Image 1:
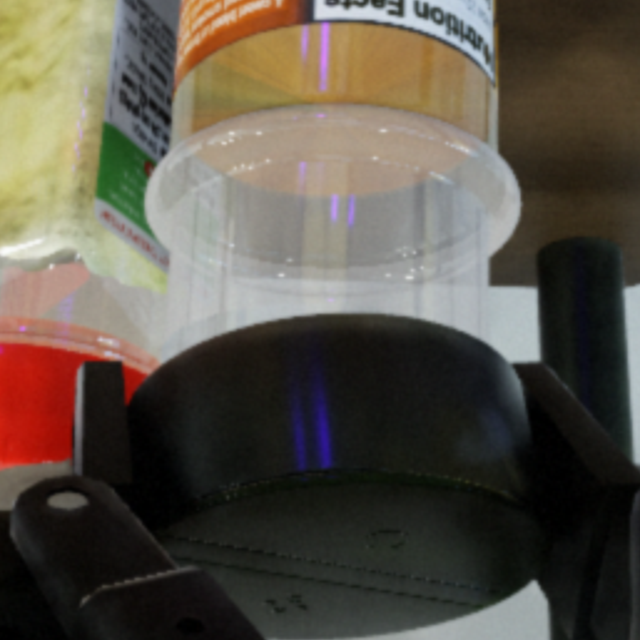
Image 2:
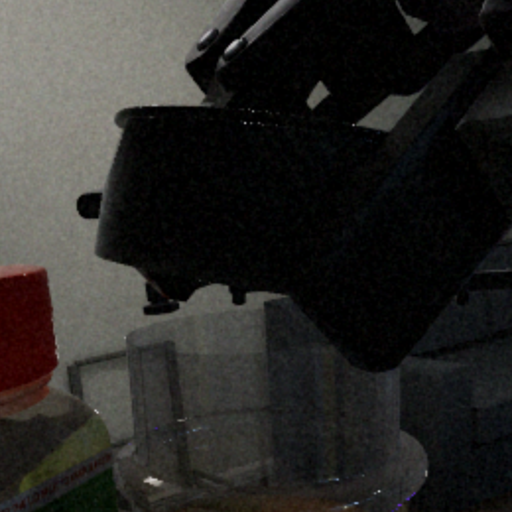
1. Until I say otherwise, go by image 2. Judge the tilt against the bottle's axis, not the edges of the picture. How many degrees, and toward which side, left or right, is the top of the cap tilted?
13 degrees, right
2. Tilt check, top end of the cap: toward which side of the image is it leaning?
Right
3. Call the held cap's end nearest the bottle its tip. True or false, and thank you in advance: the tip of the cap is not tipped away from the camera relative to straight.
True
